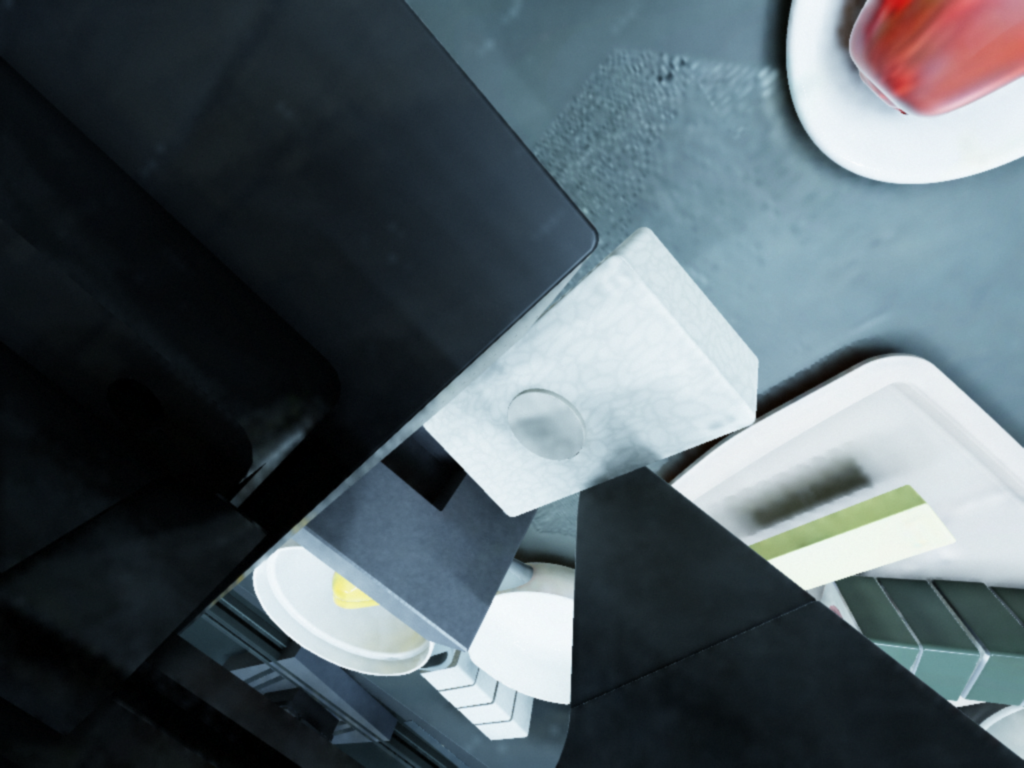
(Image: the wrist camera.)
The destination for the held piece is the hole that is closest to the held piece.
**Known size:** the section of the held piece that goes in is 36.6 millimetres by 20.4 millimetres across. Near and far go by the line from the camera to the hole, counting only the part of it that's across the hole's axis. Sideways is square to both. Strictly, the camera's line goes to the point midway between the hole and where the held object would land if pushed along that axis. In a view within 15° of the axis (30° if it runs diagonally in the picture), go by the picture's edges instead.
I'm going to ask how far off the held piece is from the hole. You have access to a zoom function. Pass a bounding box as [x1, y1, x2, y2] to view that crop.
[310, 120, 810, 620]
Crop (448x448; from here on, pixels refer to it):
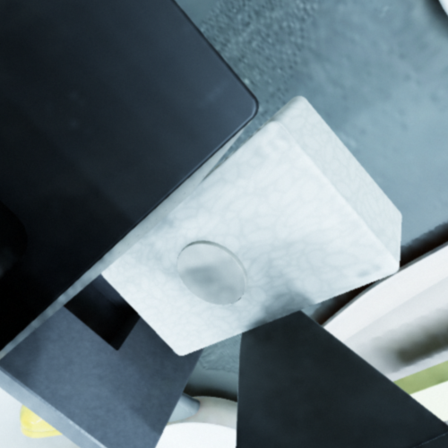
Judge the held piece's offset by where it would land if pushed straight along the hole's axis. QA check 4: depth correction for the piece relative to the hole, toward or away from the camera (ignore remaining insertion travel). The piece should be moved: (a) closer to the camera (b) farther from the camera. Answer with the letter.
a
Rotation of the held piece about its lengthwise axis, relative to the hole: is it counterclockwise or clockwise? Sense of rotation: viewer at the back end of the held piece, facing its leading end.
Clockwise
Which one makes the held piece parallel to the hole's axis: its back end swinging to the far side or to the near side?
Near side
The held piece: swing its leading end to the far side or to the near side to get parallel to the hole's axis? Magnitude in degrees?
6° to the far side
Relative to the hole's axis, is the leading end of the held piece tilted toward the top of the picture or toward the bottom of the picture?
Down
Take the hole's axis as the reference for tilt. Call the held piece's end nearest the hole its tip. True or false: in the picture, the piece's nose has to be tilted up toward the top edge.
True
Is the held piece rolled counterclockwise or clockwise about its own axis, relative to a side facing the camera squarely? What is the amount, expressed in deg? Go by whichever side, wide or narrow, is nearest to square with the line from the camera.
15° counterclockwise
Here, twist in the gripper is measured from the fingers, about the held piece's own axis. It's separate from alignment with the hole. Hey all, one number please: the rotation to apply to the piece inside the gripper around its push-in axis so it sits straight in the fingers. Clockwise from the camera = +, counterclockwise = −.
-5°
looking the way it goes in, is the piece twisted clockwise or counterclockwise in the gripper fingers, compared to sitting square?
clockwise
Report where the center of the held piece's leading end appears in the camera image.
(156, 295)
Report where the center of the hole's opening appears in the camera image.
(97, 299)
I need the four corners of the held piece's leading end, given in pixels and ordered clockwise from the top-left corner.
(98, 272), (135, 238), (205, 314), (178, 357)
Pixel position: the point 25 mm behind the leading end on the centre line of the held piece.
(203, 265)
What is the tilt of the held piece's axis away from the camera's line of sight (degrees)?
38
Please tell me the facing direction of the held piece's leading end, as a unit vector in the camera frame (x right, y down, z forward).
[-0.58, 0.45, 0.68]
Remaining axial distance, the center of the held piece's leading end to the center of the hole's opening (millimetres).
33.4 mm
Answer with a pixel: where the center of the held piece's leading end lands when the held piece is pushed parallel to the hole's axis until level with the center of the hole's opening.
(115, 315)
